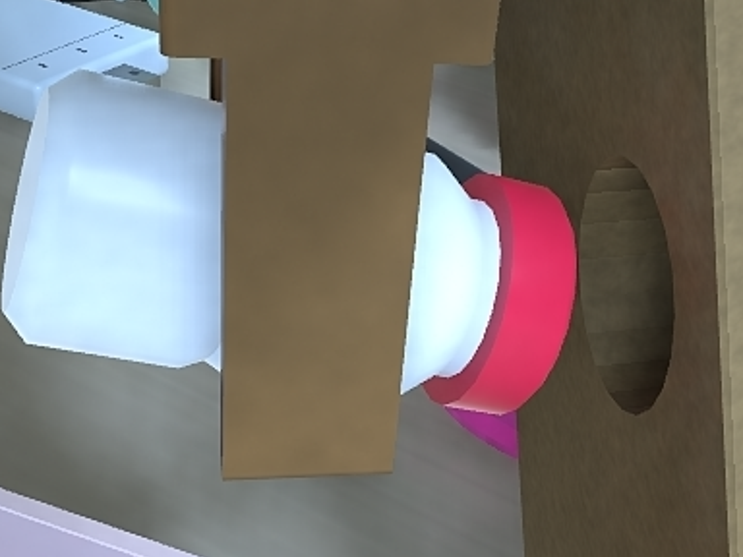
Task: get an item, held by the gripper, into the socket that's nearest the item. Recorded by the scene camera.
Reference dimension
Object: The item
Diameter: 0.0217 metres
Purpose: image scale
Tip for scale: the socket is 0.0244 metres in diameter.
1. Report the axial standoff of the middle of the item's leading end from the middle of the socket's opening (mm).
10.6
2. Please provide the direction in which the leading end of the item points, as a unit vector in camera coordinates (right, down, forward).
[0.90, 0.17, 0.40]
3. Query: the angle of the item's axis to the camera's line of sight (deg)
65.2
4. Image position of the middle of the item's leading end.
(525, 301)
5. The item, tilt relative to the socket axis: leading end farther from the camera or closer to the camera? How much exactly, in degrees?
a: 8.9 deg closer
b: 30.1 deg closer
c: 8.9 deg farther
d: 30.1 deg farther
c
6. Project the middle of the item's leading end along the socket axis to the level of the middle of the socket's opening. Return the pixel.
(635, 292)
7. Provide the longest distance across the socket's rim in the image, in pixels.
259
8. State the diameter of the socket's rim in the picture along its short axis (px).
93
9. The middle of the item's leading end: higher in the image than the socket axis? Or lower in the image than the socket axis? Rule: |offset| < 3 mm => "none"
none
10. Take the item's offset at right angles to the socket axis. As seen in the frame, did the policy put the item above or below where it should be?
Below
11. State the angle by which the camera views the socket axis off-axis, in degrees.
69.2
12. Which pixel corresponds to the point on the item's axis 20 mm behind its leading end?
(316, 259)
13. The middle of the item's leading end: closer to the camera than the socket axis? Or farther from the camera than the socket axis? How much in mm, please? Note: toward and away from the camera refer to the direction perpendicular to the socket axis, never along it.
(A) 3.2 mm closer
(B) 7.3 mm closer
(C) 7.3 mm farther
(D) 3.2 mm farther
A
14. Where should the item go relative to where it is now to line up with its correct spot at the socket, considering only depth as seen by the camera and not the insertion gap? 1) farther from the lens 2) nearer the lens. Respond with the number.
1
